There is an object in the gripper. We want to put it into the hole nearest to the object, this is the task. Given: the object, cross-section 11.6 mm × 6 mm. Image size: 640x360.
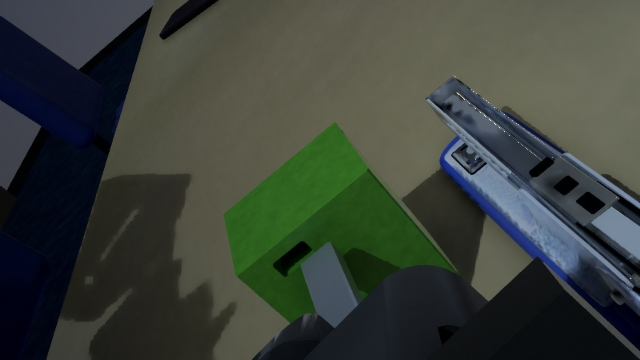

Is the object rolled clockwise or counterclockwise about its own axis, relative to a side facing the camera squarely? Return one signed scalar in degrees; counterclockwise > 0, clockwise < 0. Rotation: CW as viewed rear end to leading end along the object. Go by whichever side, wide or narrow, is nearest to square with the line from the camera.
21

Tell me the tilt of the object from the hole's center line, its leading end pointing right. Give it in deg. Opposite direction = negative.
1

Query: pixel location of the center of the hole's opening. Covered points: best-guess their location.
(293,259)

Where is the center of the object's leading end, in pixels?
(320,258)

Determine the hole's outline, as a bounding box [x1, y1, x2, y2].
[271, 239, 316, 277]

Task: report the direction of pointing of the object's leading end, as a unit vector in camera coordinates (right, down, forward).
[-0.22, -0.44, 0.87]

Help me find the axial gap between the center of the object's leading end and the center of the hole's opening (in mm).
4.7

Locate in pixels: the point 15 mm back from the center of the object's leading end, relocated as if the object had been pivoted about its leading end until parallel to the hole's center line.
(332,288)

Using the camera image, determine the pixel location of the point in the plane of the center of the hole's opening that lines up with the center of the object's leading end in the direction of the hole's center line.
(316,250)
